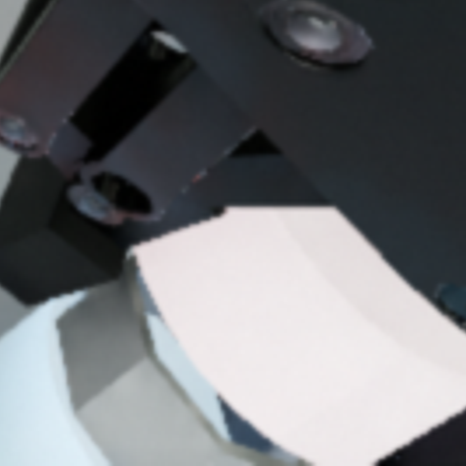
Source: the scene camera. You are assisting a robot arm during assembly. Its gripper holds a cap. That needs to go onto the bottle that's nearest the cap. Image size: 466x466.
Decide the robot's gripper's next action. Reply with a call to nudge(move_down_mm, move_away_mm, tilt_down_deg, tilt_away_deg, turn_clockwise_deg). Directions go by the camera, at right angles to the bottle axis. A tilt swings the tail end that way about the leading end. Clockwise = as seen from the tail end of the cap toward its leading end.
nudge(1.8, 3.3, 0, 0, 0)
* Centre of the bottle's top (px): x=225, y=343
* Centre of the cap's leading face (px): x=255, y=293
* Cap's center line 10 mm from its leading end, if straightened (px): x=323, y=241
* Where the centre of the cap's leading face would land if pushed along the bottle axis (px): x=197, y=337
